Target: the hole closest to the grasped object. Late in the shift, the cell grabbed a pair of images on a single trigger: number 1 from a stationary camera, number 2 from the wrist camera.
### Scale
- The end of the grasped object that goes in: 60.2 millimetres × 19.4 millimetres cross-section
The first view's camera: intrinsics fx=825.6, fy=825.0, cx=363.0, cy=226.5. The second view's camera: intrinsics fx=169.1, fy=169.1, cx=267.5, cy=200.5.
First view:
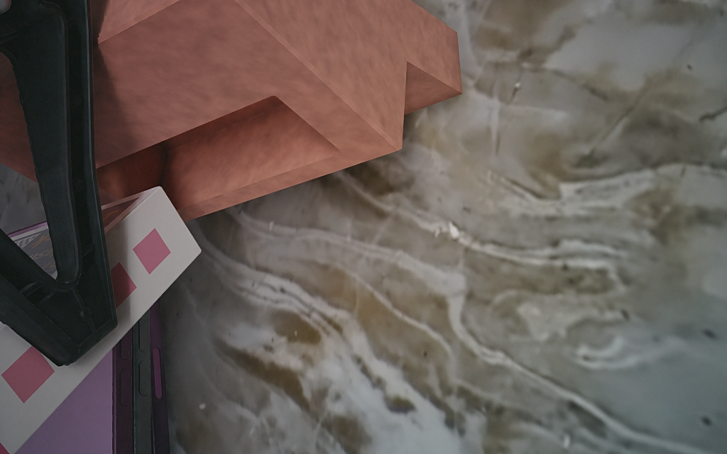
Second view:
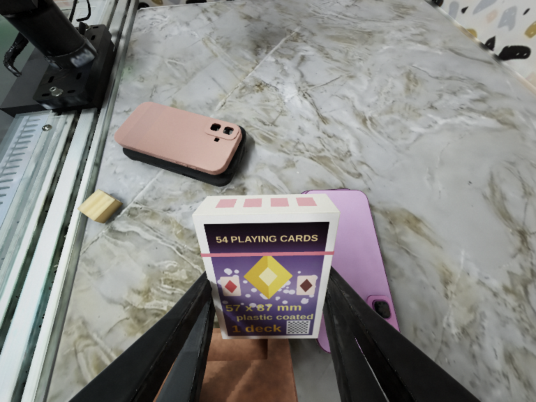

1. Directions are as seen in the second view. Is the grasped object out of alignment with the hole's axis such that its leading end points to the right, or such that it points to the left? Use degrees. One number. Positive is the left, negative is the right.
-4
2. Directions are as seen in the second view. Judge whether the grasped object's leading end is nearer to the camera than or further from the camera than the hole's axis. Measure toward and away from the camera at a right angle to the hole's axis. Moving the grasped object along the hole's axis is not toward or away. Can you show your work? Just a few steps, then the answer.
The second view: leading end at (269, 322), hole at (219, 345)
The first view: leading end at (101, 243), hole at (205, 164)
Let g be the gap along the axis, d the offset away from the second view's camera, and s the offset to the right in the second view
s ≈ 34.3 mm
In the second view it looks 5.7 mm out along the axis: 0.83 g + 0.55 d - 0.07 s = 5.7
In the first view it looks -22.2 mm across the axis (right is positive): 0.86 d - 0.51 s = -22.2
Solving: g = 13.4 mm, d = -5.5 mm
Answer: Nearer
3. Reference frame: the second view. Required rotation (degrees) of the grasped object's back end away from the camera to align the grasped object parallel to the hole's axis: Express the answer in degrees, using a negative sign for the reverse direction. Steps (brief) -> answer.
If it were straight, the grasped object would be seen about 60° from end-on
It's seen about 29° from end-on
Its back end leans 60 - 29 = 31° nearer to the camera, so its leading end points further from the camera
Answer: +31
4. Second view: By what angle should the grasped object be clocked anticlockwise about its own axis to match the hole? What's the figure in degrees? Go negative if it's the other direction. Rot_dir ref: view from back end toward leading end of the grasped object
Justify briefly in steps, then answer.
Across its leading end, its midline runs from (225, 323) to (314, 322)
Matched to the hole, that would run from (225, 323) to (314, 321)
So it's rolled about 1° clockwise
Answer: +1
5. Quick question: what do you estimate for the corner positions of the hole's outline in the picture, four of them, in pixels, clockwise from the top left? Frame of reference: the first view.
(79, 175), (274, 94), (342, 152), (152, 218)
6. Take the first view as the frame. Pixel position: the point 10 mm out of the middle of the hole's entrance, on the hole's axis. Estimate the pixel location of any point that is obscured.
(198, 199)
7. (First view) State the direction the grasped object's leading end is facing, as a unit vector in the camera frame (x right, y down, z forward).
[0.36, -0.53, 0.77]
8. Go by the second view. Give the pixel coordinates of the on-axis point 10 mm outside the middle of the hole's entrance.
(218, 329)
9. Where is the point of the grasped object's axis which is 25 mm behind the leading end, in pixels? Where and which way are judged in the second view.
(269, 298)
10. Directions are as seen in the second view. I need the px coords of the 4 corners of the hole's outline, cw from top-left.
(180, 334), (267, 331), (267, 359), (158, 362)
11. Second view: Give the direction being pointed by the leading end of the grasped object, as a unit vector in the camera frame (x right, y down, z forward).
[0.02, 0.91, 0.42]
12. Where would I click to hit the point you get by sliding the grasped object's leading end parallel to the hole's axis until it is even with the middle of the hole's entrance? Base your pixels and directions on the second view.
(270, 344)
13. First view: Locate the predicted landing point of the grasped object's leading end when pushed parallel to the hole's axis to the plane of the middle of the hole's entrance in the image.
(112, 199)
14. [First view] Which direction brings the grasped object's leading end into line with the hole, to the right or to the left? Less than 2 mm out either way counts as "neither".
Right
